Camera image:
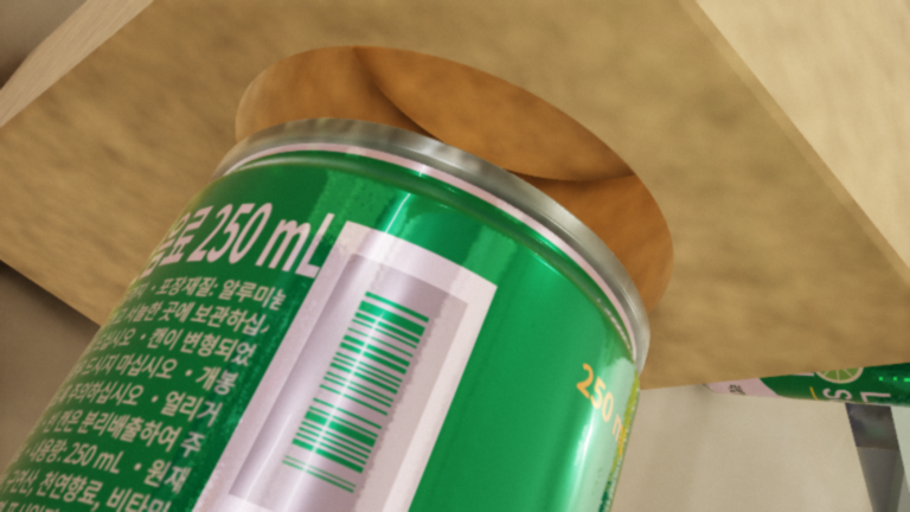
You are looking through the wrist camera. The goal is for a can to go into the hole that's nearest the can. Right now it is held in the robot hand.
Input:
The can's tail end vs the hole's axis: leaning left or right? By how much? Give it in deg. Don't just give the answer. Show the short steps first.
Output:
Leading end at (425, 279)
20 mm back along its center line: (353, 437)
If it were straight, that would be at (354, 439)
The difference has a component of 2.3 px left
At about 9.96 px/mm, that's 2.3 / 9.96 = 0.2 mm
Its tail end leans asin(0.2 / 20) = 1° that way, so its leading end points right
Final answer: Left, 1°

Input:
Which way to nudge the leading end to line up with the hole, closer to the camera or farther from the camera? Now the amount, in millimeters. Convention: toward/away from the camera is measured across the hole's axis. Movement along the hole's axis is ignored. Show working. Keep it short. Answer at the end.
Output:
Leading end at (425, 279), hole at (445, 217)
Gap along the axis ≈ 11.5 mm
Pushed straight in, it lands at (460, 199)
Its miss has a component of 22.1 px closer to the camera
Scale that way ≈ 4.56 px/mm
Offset = 22.1 / 4.56 = 4.8 mm
Final answer: Farther, 4.8 mm

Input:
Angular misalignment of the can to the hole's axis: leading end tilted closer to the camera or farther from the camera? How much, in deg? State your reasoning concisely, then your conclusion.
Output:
Leading end at (425, 279)
20 mm back along its center line: (353, 437)
If it were straight, that would be at (354, 439)
The difference has a component of 1.4 px closer to the camera
At about 3.24 px/mm, that's 1.4 / 3.24 = 0.4 mm
Its tail end leans asin(0.4 / 20) = 1° that way, so its leading end points farther from the camera
Final answer: Farther, 1°
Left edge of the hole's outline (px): (235, 124)
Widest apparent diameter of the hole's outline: 465 px
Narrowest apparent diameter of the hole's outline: 251 px
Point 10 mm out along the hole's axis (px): (415, 284)
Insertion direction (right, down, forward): [0.34, -0.79, 0.50]
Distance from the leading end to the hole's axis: 4.9 mm
